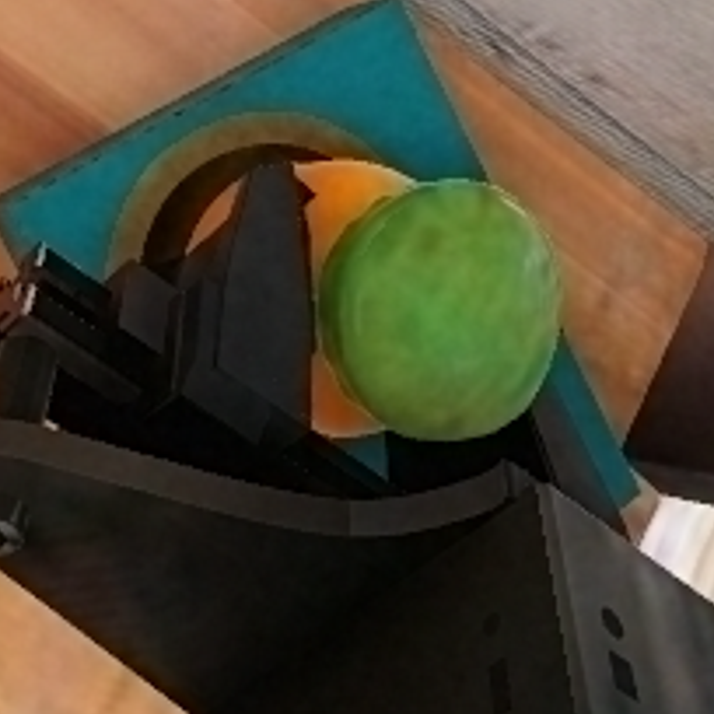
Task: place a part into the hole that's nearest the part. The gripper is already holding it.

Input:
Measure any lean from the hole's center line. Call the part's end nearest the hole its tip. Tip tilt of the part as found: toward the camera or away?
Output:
As found, the tip is tilted 6° toward the camera.

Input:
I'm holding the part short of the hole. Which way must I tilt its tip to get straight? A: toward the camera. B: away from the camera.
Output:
B

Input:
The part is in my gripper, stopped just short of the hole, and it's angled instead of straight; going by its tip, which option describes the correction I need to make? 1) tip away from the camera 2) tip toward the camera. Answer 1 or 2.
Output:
1

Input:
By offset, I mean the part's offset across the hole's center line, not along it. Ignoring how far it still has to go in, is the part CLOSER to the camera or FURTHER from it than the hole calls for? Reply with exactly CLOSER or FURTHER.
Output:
FURTHER

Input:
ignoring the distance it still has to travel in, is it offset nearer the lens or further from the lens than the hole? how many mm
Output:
further from the lens, 2 mm
